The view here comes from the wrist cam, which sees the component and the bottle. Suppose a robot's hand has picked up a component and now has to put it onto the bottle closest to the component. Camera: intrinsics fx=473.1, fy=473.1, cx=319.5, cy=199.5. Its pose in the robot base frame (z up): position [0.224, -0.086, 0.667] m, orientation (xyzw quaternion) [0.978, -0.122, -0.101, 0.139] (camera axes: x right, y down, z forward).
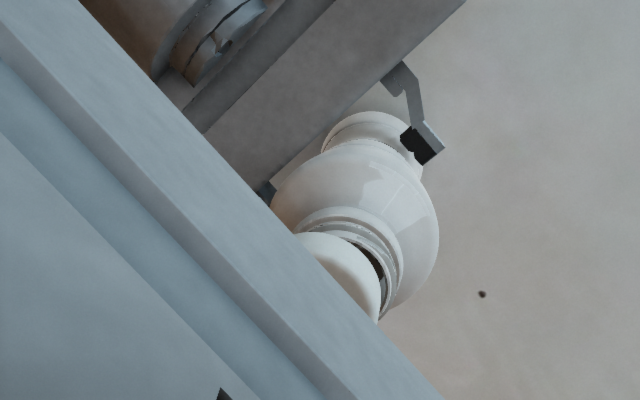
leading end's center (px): (316, 291)
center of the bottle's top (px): (336, 286)
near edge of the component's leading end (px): (334, 234)
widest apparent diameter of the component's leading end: 129 px
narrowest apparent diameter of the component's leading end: 113 px
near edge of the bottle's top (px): (351, 238)
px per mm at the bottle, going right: 3.3
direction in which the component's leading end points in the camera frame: [0.18, -0.29, 0.94]
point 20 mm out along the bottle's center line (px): (326, 321)
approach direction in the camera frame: [0.16, -0.30, 0.94]
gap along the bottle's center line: 3 mm
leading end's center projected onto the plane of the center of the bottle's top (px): (318, 286)
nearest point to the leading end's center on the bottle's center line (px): (334, 291)
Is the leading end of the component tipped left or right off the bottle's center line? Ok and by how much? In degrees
1° right
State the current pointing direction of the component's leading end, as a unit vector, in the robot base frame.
[0.01, -0.01, -1.00]
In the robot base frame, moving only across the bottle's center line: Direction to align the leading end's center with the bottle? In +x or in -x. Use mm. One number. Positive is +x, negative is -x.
+5
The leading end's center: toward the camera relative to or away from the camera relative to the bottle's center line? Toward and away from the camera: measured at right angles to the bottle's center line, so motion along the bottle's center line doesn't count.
away
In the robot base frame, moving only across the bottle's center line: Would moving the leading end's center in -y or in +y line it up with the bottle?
-y
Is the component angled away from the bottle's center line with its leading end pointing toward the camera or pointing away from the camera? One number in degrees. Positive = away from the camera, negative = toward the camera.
0
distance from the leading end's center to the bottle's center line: 6 mm
